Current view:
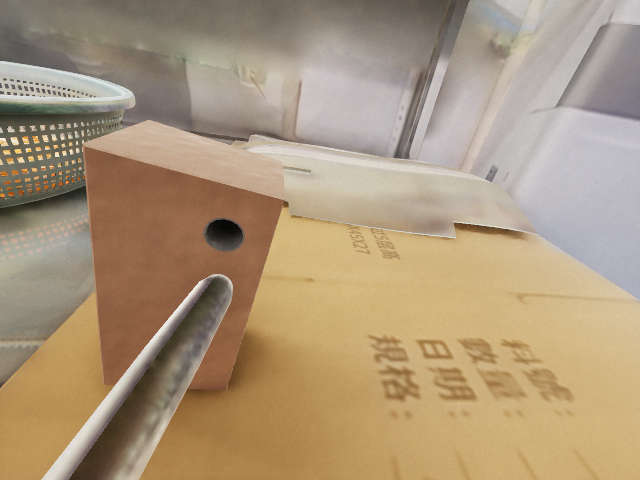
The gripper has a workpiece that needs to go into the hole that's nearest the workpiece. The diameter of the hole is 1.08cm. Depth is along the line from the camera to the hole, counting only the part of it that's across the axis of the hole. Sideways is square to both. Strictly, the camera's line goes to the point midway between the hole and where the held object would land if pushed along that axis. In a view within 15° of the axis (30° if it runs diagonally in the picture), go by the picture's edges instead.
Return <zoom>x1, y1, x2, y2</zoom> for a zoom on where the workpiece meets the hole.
<zoom>60, 130, 320, 390</zoom>
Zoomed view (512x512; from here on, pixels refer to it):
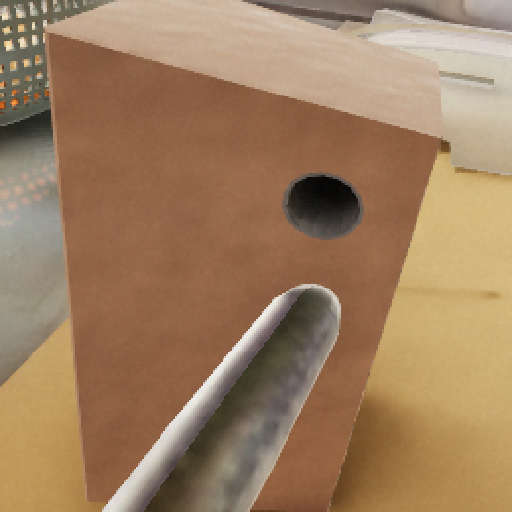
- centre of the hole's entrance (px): (323, 207)
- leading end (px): (317, 300)
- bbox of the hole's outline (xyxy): [285, 175, 360, 237]
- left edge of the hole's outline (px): (286, 197)
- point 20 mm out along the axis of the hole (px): (295, 292)
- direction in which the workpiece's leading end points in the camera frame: [0.09, -0.50, 0.86]
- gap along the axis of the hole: 21.2 mm
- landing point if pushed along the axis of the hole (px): (341, 209)
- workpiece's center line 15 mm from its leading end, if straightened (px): (289, 404)
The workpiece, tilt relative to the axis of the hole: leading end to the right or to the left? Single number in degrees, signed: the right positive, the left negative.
13
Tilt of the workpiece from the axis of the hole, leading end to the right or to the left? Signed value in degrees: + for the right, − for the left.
13
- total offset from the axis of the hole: 2.7 mm
